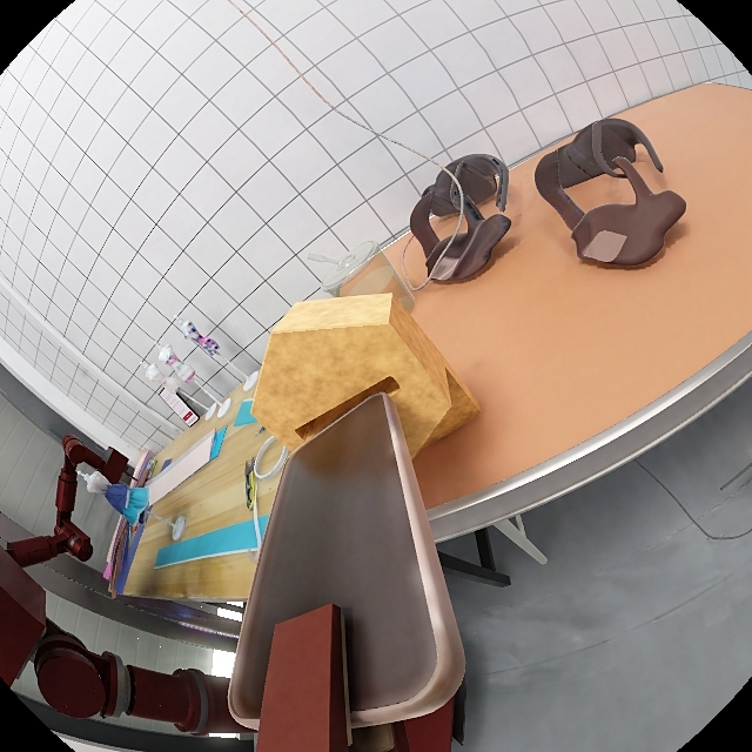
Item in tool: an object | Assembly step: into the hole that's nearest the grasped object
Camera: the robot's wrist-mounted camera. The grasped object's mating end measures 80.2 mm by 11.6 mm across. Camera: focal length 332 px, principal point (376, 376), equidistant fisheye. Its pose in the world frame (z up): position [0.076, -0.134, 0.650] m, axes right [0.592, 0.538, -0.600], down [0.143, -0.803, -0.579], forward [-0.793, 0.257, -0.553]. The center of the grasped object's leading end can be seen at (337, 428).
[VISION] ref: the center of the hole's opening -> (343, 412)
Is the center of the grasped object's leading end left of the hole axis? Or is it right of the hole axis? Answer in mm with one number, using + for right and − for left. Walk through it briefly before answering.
Leading end at (337, 428), hole at (343, 412)
Gap along the axis ≈ 9.5 mm
Pushed straight in, it lands at (340, 418)
Its miss has a component of 2.1 px left
Scale that way ≈ 1.58 px/mm
Offset = 2.1 / 1.58 = 1.3 mm
So: -1.3

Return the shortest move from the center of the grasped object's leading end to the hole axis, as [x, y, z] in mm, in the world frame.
[3.5, 4.4, 2.7]

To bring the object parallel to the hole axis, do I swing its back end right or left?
left

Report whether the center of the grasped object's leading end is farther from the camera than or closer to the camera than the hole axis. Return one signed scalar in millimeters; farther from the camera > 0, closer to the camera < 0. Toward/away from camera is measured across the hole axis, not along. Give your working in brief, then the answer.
Leading end at (337, 428), hole at (343, 412)
Gap along the axis ≈ 9.5 mm
Pushed straight in, it lands at (340, 418)
Its miss has a component of 7.3 px farther from the camera
Scale that way ≈ 1.2 px/mm
Offset = 7.3 / 1.2 = 6.1 mm
So: 6.1

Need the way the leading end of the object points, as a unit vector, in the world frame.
[-0.83, 0.48, -0.28]

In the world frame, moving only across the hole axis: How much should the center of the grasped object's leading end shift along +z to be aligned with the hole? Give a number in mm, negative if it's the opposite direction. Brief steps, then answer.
Move right ≈ 1.3 mm, along [0.55, 0.33, -0.77]
Move farther from the camera ≈ -6.0 mm, along [-0.46, -0.65, -0.61]
z: 1.3 × -0.77 + -6.0 × -0.61 = 2.7 mm
So: 2.7

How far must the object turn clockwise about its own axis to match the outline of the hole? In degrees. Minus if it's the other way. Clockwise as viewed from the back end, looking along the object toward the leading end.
1

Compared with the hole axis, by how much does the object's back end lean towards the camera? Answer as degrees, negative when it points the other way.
14

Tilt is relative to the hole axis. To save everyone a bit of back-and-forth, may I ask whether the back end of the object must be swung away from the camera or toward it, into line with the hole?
Away

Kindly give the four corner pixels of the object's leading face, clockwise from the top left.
(293, 449), (374, 391), (385, 404), (304, 460)

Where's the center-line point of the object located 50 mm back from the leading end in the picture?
(333, 477)

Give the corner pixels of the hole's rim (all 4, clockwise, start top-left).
(293, 430), (391, 375), (403, 389), (305, 441)

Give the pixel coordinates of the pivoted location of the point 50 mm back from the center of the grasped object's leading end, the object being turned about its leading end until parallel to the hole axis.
(320, 492)
